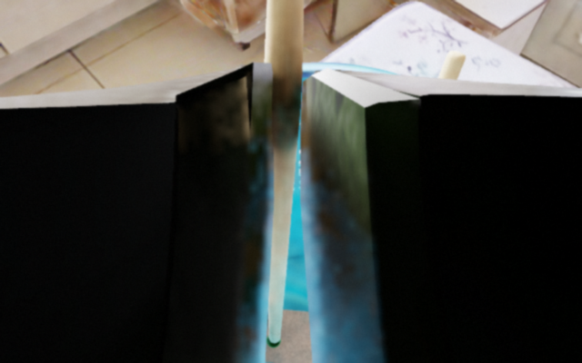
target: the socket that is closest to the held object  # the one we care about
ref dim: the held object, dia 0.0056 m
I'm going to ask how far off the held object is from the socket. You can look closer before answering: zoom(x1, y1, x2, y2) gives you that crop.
zoom(230, 263, 330, 363)
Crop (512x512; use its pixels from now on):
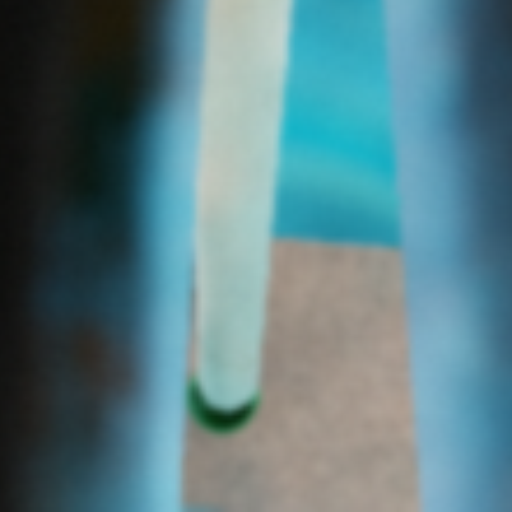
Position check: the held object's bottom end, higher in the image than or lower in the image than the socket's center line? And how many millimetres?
Lower, 3.8 mm
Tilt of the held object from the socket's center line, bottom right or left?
Left
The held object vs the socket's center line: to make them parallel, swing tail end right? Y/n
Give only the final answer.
No
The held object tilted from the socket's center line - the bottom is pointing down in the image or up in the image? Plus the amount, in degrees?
Down, 1°
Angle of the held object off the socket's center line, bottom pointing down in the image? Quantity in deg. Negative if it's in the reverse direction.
1
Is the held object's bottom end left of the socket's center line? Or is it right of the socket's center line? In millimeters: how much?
Right, 2.6 mm
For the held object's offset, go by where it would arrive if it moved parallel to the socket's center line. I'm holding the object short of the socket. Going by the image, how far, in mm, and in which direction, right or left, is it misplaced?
2.6 mm, right
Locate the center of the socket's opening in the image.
[223, 395]
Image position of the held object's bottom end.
[228, 382]
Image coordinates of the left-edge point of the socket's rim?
[190, 395]
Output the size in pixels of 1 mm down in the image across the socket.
9.8
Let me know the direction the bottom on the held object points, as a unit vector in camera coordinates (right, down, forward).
[-0.04, 0.52, 0.85]
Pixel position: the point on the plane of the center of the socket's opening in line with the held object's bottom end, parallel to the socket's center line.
[246, 433]
